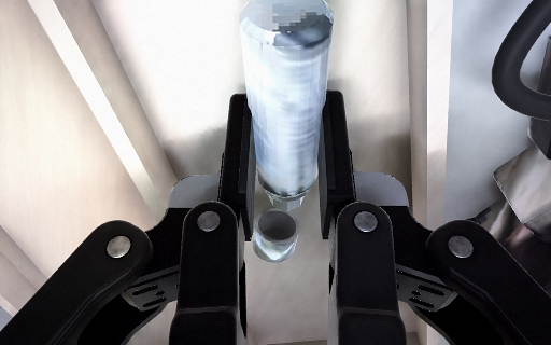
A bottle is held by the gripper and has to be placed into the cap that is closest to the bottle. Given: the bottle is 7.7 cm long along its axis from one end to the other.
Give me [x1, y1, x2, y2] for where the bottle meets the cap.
[190, 90, 370, 270]
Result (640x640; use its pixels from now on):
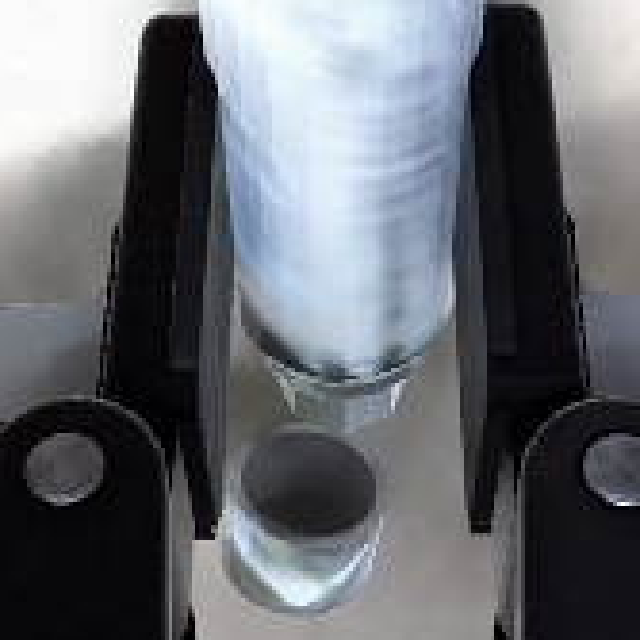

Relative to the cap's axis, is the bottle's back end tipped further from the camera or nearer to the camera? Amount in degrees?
13° nearer

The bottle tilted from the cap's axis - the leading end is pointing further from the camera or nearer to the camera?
further

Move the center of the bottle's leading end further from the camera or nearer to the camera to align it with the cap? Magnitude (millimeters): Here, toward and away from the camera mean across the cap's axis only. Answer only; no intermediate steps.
3.5 mm nearer

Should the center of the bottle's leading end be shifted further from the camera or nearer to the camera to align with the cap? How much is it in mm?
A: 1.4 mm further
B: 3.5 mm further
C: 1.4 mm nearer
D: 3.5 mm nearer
D

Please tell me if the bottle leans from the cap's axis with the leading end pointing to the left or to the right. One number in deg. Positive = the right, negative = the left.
+7

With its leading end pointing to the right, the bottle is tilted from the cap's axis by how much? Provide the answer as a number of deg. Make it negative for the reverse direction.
+7

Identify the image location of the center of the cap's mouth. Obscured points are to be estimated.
[309, 482]

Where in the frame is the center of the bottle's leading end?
[341, 377]

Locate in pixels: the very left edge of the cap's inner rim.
[242, 468]

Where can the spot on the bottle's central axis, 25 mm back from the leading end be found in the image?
[341, 228]

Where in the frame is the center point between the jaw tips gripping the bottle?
[342, 90]

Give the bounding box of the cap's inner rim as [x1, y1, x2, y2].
[242, 431, 377, 537]

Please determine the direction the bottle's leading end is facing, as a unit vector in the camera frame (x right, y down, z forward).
[0.02, 0.59, 0.81]

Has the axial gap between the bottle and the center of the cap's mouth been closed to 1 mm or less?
no

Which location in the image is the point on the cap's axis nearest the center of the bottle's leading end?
[326, 399]

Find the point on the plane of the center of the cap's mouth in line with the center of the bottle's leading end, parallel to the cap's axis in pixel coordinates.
[324, 461]

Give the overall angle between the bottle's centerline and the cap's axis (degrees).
14
